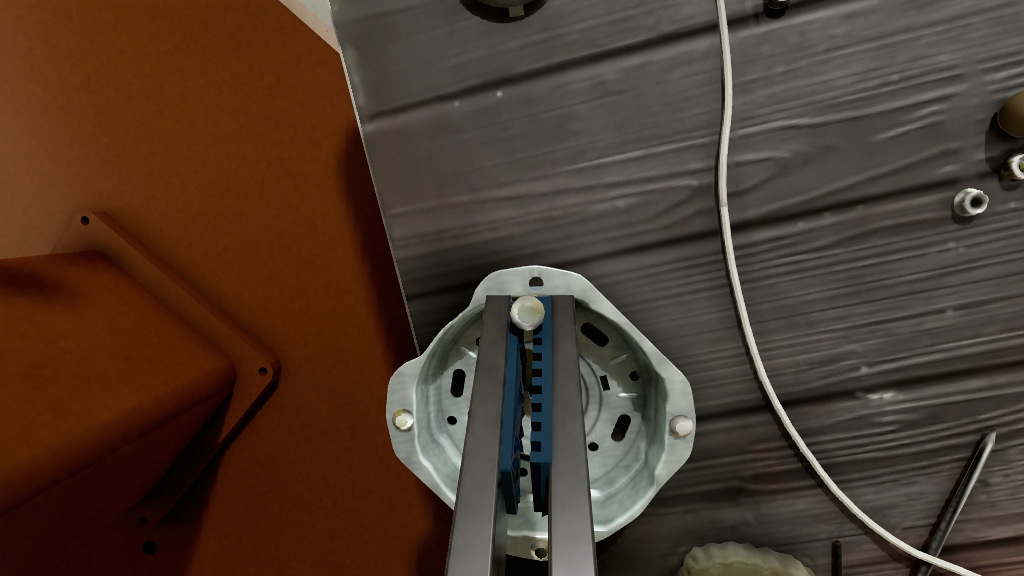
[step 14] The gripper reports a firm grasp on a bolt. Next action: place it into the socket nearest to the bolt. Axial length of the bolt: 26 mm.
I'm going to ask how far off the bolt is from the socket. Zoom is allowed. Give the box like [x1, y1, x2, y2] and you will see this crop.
[480, 250, 580, 350]
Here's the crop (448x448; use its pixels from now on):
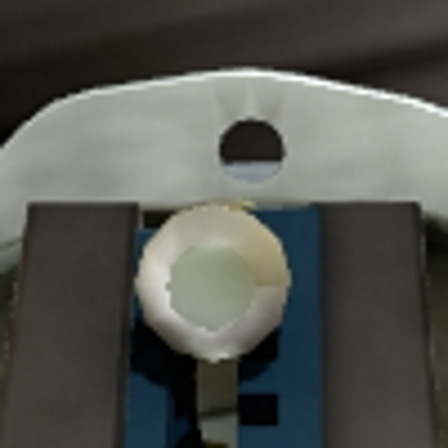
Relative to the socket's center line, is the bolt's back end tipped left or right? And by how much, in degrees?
Right, 1°
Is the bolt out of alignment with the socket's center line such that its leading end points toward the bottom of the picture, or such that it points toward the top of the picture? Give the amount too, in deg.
Down, 5°
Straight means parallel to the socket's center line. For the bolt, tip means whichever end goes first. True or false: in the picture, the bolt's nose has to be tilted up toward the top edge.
True
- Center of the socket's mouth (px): (251, 151)
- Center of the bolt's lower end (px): (233, 232)
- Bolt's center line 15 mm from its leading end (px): (221, 260)
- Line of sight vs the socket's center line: 9°
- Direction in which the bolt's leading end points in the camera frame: [0.08, -0.07, 0.99]
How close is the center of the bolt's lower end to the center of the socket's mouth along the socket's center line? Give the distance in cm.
Can't tell exactly from nearly end-on: about 2.50 to 4.20 cm. A side view would settle it.
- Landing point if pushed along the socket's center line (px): (256, 152)
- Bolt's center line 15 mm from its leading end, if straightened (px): (217, 286)
